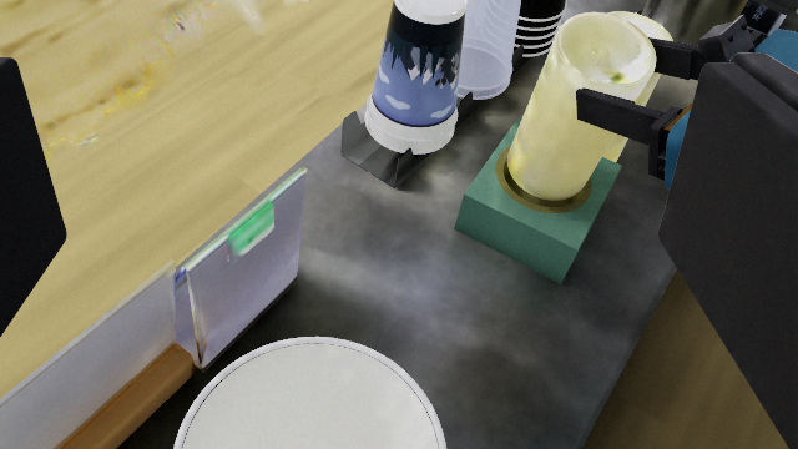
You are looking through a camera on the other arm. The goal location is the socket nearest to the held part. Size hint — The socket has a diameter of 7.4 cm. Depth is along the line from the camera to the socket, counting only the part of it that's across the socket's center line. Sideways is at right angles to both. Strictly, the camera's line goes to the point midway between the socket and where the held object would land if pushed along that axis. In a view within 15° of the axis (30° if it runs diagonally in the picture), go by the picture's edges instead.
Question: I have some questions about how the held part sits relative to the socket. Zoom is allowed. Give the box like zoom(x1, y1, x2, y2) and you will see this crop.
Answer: zoom(420, 0, 690, 270)
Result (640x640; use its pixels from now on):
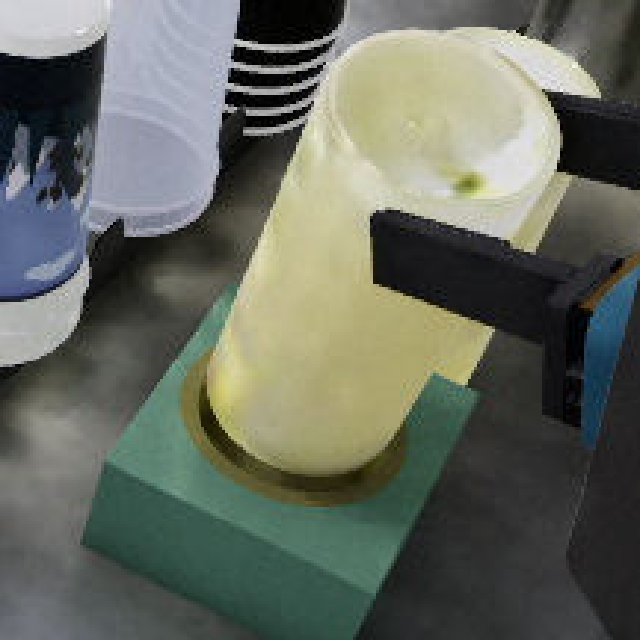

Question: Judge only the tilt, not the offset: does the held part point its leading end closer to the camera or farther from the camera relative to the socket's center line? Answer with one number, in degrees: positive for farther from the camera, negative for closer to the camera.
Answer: 8

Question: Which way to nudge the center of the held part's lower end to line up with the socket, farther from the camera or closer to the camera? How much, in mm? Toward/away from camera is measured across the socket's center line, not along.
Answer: Farther, 1.3 mm

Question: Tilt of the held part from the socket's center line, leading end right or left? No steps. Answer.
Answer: Left

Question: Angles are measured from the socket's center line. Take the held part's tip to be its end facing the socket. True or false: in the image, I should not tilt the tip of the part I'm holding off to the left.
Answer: True
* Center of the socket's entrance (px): (293, 417)
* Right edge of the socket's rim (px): (386, 452)
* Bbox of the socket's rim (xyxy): [197, 348, 389, 492]
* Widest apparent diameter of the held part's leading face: 195 px
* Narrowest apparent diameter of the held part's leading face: 150 px
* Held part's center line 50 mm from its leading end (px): (342, 314)
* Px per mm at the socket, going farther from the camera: 1.8
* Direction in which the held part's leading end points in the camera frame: [-0.11, 0.51, 0.86]
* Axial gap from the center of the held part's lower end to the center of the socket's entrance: 12.6 mm
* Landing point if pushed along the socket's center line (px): (292, 419)
